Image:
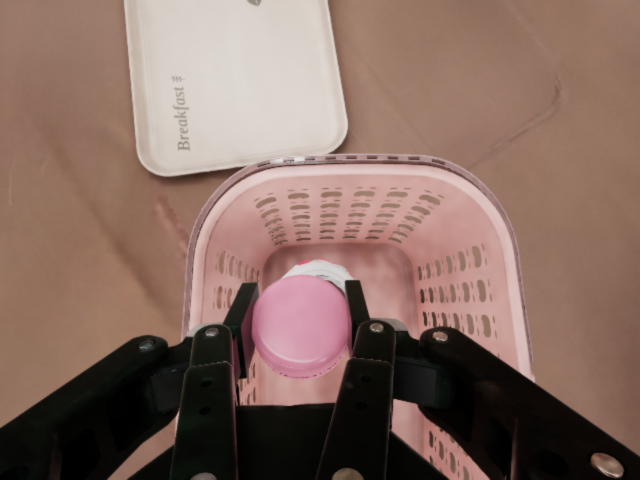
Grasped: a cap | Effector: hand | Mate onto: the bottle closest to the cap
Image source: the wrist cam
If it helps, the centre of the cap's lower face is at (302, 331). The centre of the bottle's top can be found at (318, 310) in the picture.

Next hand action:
Tilt the cap's tail end 25 degrees down in the image, pivoting on its leading end. Shift the cap 7 mm right and 8 mm up in the image. Then guide it straight on.
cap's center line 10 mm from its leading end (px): (301, 323)
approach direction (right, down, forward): [-0.01, 0.14, 0.99]
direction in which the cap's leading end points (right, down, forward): [0.02, 0.54, 0.84]
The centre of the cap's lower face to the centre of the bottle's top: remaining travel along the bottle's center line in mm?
Hard to tell when looking along the axis: probably 6 to 25 mm. A side view would settle it.
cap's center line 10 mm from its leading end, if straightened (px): (301, 333)
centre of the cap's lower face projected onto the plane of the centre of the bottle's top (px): (304, 327)
